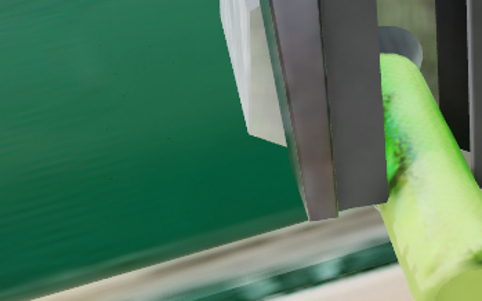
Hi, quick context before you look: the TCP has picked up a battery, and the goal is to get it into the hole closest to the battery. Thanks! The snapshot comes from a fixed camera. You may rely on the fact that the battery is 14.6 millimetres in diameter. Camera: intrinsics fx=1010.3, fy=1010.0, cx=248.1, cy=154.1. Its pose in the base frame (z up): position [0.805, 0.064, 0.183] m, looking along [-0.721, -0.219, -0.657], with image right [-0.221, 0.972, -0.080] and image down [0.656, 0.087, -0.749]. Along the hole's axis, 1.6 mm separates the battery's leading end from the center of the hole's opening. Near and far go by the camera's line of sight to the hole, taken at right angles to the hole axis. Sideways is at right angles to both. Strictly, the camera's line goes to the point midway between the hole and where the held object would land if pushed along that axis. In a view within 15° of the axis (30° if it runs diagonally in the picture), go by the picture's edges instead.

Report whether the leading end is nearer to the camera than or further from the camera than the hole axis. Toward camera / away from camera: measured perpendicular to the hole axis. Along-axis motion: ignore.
Further
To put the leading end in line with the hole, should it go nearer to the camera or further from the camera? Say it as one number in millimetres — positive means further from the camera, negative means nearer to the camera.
-3.8
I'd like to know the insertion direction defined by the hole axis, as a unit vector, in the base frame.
[-0.93, -0.37, 0.00]
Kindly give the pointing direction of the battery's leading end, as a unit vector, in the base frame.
[-0.93, -0.35, -0.08]
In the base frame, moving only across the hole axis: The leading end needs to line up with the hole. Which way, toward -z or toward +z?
+z
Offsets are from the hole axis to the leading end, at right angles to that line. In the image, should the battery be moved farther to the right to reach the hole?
Yes
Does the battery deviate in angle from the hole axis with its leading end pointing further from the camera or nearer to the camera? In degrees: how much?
Further, 4°
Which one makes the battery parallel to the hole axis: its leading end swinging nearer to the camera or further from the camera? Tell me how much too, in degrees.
Nearer, 4°
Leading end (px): (380, 87)
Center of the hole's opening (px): (379, 63)
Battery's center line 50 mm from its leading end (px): (467, 288)
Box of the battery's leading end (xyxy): [338, 51, 422, 122]
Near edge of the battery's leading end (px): (366, 55)
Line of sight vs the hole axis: 39°
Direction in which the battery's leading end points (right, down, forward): [-0.13, -0.59, 0.80]
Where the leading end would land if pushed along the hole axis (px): (377, 82)
